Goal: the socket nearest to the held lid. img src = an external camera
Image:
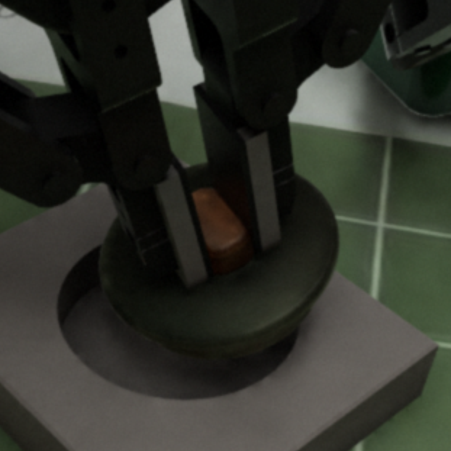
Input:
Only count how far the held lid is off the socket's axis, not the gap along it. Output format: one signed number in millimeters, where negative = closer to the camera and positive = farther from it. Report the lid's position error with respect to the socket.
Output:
3
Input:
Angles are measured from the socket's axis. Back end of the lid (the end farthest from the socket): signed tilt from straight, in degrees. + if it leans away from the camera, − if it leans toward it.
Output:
-8°
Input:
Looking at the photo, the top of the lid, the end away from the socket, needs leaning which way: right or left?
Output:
right
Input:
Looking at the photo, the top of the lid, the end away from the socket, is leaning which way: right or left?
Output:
left
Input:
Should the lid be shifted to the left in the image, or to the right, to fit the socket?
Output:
It should be shifted to the left.
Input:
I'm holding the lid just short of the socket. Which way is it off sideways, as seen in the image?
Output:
Right.
